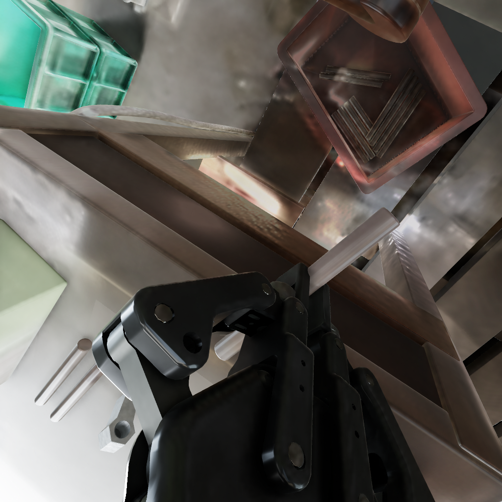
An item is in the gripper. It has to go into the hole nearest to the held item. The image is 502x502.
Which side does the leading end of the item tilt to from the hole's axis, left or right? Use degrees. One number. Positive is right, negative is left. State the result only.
-5
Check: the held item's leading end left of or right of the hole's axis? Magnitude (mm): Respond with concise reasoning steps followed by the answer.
Leading end at (221, 352), hole at (122, 429)
Gap along the axis ≈ 126.2 mm
Pushed straight in, it lands at (130, 422)
Its miss has a component of 6.0 px right
Scale that way ≈ 1.2 px/mm
Offset = 6.0 / 1.2 = 5.0 mm
Answer: Right, 5.0 mm
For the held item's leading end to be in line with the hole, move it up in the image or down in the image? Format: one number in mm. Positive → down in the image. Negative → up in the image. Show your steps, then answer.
Leading end at (221, 352), hole at (122, 429)
Gap along the axis ≈ 126.2 mm
Pushed straight in, it lands at (130, 422)
Its miss has a component of 8.7 px up in the image
Scale that way ≈ 1.4 px/mm
Offset = 8.7 / 1.4 = 6.2 mm
Answer: 6.2
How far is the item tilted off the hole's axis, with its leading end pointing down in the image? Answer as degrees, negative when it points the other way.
7
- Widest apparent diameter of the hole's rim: 18 px
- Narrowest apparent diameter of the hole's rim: 16 px
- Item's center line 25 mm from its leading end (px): (249, 329)
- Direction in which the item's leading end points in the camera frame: [-0.70, 0.64, 0.32]
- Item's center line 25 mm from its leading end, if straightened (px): (246, 332)
